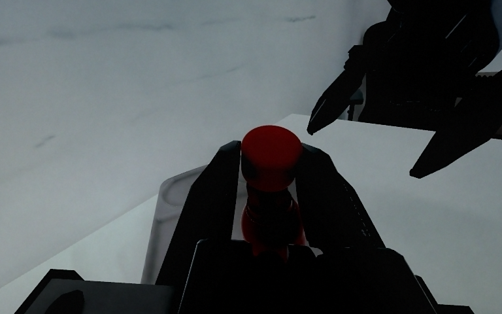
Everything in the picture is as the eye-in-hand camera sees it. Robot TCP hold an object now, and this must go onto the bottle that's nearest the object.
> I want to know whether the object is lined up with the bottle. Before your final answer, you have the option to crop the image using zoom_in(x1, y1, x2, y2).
zoom_in(210, 110, 310, 210)
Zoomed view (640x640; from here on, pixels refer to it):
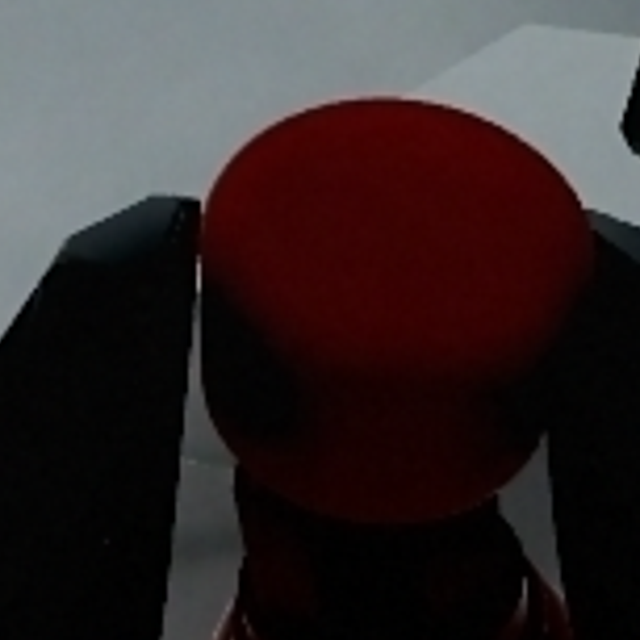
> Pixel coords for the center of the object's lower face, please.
[374, 375]
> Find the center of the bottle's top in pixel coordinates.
[363, 445]
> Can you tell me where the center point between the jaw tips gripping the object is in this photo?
[379, 223]
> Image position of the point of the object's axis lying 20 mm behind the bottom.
[400, 215]
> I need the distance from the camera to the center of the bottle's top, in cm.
11.1 cm
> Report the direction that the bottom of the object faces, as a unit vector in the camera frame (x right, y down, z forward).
[-0.03, 0.65, 0.76]
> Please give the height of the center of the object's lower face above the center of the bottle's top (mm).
7.7 mm
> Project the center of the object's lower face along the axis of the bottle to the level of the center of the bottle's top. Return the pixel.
[383, 444]
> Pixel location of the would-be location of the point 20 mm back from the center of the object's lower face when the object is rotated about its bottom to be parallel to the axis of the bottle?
[348, 170]
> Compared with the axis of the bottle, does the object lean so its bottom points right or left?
left
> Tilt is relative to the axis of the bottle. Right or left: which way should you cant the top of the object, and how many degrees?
Left, 10 degrees
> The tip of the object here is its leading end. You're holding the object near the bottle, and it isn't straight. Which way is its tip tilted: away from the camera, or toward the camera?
away
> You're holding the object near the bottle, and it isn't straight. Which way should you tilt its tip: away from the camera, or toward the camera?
toward
